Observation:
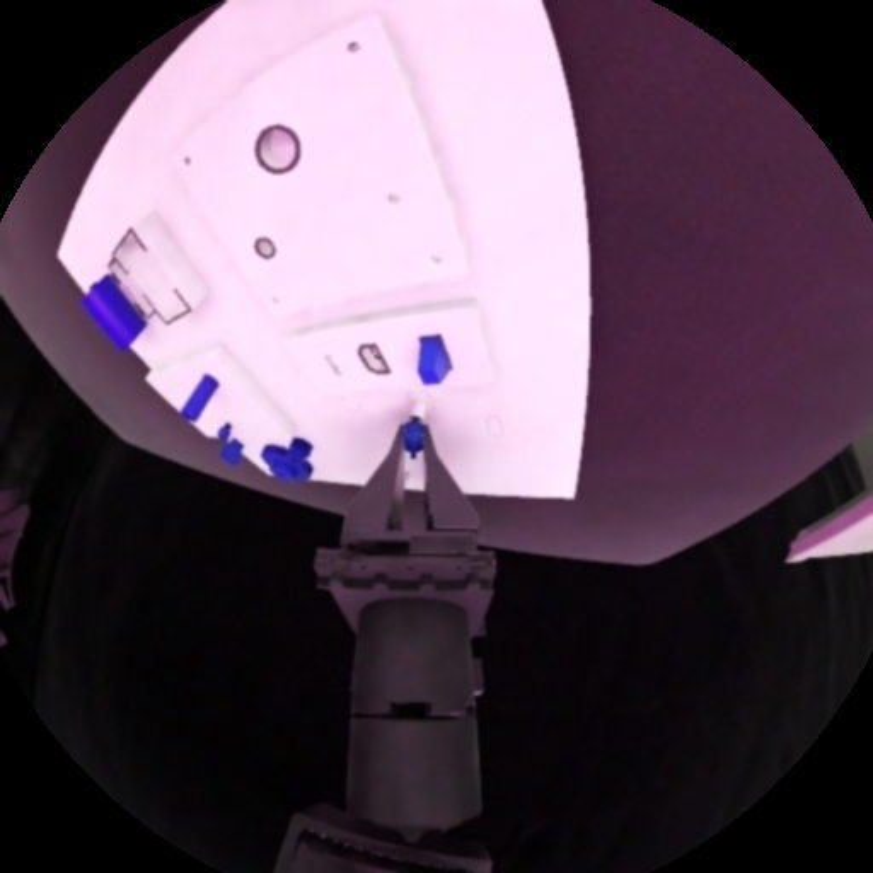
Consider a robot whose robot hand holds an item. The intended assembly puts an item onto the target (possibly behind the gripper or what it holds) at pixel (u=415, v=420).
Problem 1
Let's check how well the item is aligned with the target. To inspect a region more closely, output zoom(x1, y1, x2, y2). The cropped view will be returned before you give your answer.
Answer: zoom(330, 330, 510, 510)
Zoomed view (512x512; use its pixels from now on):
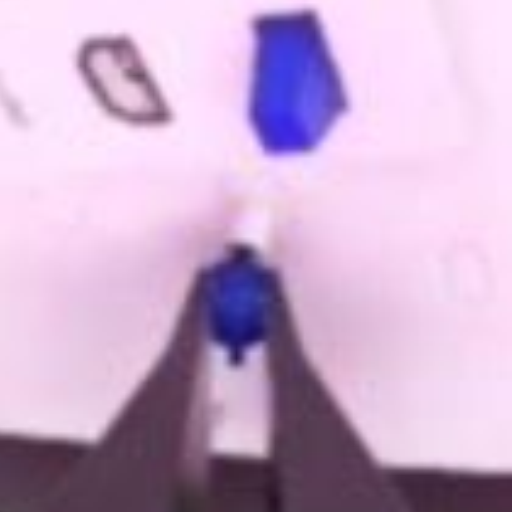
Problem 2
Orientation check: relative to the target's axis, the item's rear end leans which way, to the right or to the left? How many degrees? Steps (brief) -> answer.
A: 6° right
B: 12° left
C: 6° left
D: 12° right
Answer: Leading end at [238, 276]
20 mm back along its center line: [236, 356]
If it were straight, that would be at [214, 355]
The difference has a component of 20.9 px to the right
At about 4.87 px/mm, that's 20.9 / 4.87 = 4.3 mm
Its rear end leans asin(4.3 / 20) = 12° that way, so its leading end points to the left
So: D
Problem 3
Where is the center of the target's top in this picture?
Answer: [243, 256]
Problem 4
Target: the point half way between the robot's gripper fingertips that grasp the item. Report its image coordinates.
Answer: [241, 288]
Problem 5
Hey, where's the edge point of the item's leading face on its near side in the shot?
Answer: [243, 258]
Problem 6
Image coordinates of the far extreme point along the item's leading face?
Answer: [233, 293]
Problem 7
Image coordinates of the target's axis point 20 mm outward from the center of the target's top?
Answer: [219, 335]
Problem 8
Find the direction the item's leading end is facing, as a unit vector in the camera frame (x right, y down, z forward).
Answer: [-0.01, -0.84, 0.54]
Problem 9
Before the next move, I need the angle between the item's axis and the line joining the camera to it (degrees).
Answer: 56°
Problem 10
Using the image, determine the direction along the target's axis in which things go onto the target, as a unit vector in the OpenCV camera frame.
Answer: [0.21, -0.83, 0.52]
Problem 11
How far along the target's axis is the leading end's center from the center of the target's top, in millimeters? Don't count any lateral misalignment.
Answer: 2.5 mm
